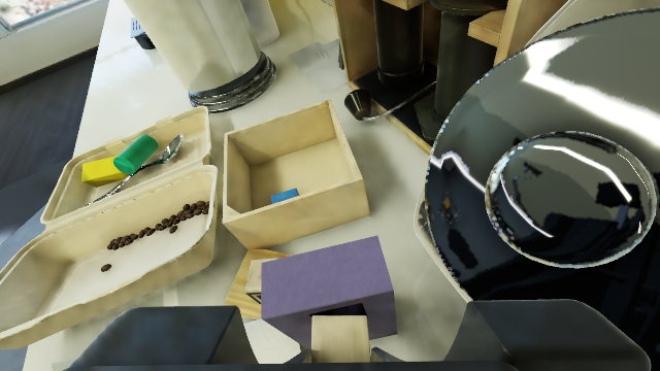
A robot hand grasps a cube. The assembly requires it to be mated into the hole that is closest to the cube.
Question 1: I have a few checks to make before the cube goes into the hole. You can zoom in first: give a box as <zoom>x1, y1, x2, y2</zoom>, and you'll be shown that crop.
<zoom>270, 261, 380, 371</zoom>
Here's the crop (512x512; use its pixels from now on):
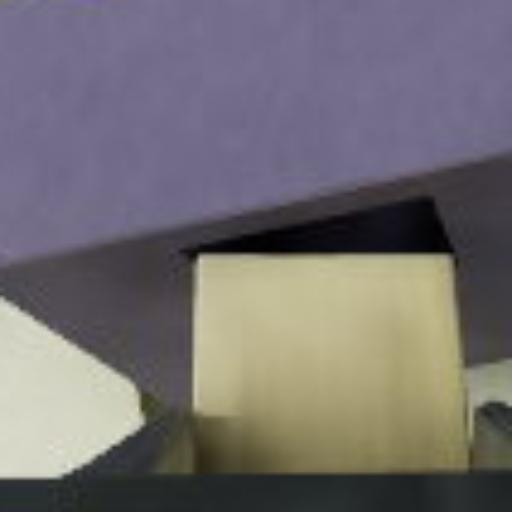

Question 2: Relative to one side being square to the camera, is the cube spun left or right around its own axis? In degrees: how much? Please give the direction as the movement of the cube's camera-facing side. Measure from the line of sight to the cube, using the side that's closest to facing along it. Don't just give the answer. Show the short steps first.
Across its leading end, its midline runs from (203, 299) to (442, 298)
Square to the camera, that would run from (203, 300) to (442, 297)
So it's rolled about 2° right
Answer: 2° right

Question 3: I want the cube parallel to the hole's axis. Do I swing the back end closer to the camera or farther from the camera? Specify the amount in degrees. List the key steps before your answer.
If it were straight, the cube would be seen about 76° from end-on
It's seen about 72° from end-on
Its back end leans 76 - 72 = 4° closer to the camera, so its leading end points farther from the camera
Answer: 4° farther

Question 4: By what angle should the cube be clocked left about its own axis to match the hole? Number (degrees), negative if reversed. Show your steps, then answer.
Across its leading end, its midline runs from (203, 299) to (442, 298)
Matched to the hole, that would run from (206, 307) to (442, 289)
So it's rolled about 12° right
Answer: 12

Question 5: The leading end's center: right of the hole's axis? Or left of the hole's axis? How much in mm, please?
1.5 mm left

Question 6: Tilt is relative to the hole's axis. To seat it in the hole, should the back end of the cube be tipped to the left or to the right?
right

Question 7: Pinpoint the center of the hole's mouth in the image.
(328, 257)

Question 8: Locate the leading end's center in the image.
(322, 298)

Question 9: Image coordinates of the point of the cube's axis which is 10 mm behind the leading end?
(324, 389)

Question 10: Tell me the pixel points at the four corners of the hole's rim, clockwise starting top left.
(179, 249), (431, 194), (459, 264), (241, 311)

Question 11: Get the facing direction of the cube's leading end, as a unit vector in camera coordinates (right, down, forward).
[0.00, -0.72, 0.69]

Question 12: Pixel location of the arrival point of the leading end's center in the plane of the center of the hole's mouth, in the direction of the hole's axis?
(315, 255)

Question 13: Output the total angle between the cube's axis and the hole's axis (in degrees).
9
